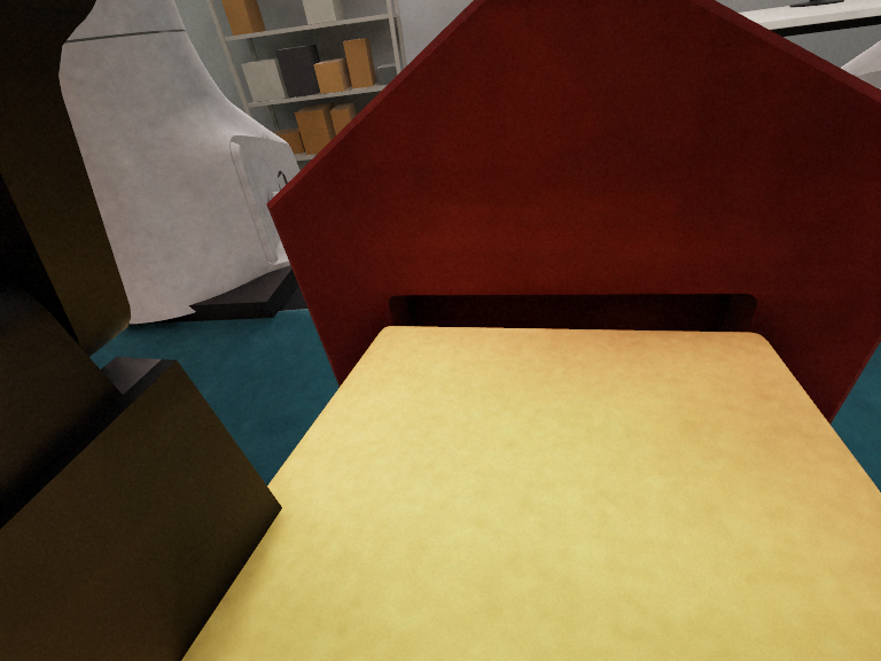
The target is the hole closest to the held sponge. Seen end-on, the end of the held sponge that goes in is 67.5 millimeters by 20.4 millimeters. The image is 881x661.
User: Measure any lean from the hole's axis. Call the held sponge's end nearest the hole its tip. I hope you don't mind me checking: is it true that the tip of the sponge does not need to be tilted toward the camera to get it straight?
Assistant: No
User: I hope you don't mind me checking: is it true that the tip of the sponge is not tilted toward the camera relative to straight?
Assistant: Yes
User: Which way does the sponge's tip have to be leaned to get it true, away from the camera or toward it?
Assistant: Toward
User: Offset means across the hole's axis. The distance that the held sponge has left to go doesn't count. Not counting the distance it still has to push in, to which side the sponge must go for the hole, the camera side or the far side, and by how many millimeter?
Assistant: To the camera side, 2 mm.
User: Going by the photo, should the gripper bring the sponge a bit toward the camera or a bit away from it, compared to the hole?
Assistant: A bit toward the camera, 2 mm.
